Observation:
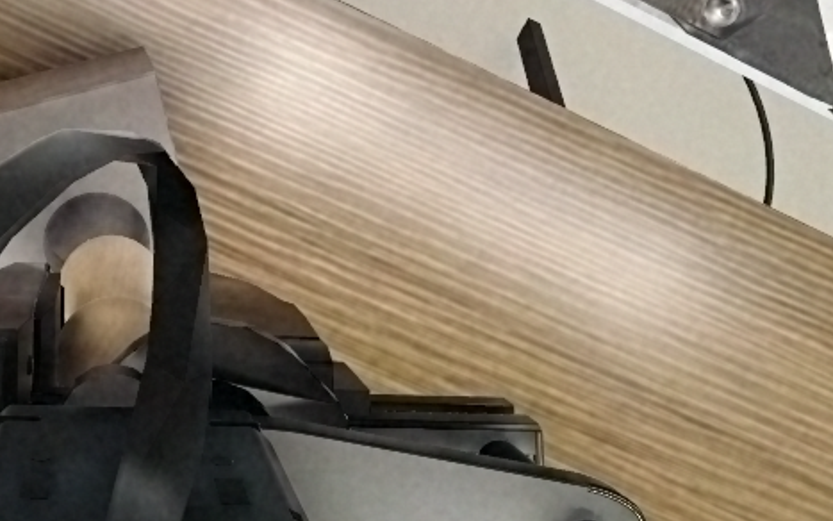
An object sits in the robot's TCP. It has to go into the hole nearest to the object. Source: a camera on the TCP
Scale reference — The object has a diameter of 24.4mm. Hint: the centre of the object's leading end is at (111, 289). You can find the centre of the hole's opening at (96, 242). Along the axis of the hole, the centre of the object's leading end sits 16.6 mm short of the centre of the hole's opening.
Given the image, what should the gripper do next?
Tilt the object's tail end 16 degrees farther from the camera, pivoting on its leading end. Shift the object 2.5 mm left and 3.8 mm closer to the camera. Then guide it straight in.
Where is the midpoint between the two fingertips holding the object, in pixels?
(114, 334)
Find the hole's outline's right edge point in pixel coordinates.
(149, 237)
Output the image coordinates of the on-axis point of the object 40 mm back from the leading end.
(114, 342)
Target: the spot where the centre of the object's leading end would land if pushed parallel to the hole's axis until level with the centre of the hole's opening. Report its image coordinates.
(107, 256)
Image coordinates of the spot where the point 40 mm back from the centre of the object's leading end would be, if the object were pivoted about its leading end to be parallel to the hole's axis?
(124, 403)
